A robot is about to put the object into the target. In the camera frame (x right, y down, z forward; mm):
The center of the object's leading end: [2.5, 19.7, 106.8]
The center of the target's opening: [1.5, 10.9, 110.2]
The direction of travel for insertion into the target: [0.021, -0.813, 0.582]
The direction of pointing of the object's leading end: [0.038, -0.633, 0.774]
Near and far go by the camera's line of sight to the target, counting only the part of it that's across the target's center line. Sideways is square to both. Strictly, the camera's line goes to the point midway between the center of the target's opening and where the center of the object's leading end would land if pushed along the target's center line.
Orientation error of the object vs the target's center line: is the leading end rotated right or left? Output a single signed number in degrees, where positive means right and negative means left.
+0.9
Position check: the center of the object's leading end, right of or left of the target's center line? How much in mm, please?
Right, 1.2 mm
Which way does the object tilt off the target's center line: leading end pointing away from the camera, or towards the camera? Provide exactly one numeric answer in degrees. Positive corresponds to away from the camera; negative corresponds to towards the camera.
+15.1
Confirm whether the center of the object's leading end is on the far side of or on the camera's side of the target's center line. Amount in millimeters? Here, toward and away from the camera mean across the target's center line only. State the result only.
Far side, 2.5 mm
